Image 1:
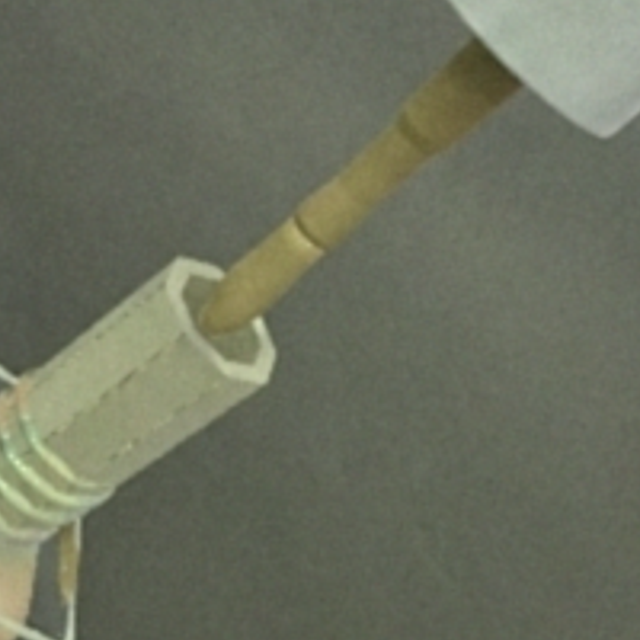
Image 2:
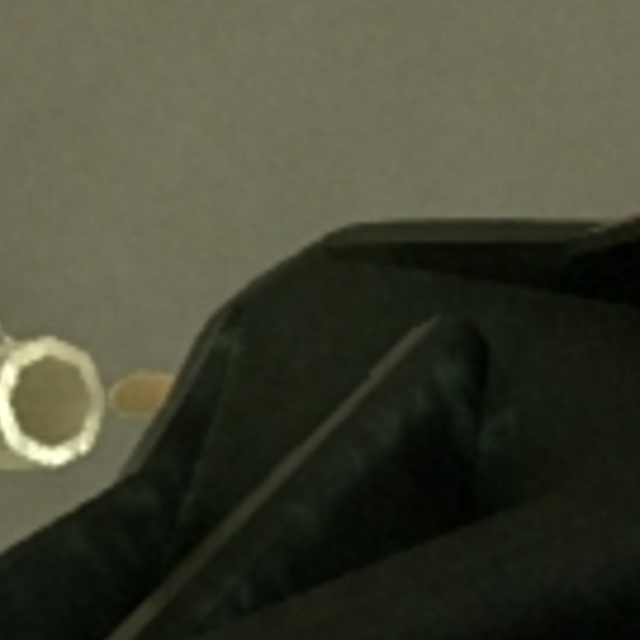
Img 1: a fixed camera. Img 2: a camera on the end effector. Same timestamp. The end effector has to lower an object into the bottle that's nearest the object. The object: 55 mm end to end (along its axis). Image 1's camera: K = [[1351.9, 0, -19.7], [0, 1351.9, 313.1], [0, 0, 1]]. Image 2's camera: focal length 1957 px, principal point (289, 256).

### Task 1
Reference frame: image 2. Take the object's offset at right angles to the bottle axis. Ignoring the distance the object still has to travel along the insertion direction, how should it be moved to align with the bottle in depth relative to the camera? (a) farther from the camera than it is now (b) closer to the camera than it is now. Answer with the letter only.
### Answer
b
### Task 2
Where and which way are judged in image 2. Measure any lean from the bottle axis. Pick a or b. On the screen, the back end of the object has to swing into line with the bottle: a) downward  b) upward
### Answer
b
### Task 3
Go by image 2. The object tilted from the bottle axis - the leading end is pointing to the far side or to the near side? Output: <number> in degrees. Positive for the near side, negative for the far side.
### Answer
-3.4
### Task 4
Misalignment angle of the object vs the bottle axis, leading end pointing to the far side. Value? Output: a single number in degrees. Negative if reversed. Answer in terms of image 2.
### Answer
3.4
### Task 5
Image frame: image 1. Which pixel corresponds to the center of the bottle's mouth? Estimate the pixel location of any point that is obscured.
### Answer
(222, 319)
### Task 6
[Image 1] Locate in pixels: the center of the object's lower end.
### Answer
(208, 326)
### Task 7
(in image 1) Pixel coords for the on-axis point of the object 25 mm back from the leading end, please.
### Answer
(489, 69)
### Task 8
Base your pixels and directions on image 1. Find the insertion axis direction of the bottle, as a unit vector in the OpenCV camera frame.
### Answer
[-0.61, 0.53, 0.59]
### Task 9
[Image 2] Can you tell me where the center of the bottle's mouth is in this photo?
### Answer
(50, 401)
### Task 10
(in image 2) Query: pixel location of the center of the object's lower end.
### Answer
(120, 393)
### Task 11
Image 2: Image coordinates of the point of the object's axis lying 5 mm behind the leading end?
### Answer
(148, 395)
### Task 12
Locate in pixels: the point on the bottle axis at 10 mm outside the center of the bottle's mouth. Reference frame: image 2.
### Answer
(109, 394)
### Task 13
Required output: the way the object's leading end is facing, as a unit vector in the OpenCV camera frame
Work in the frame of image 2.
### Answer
[-0.55, 0.02, 0.84]
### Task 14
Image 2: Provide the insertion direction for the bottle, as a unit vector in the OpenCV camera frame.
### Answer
[-0.59, 0.11, 0.80]
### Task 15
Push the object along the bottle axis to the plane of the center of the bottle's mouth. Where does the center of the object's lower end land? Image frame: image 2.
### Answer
(108, 394)
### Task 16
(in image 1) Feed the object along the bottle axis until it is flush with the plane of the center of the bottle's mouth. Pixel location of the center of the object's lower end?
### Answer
(187, 341)
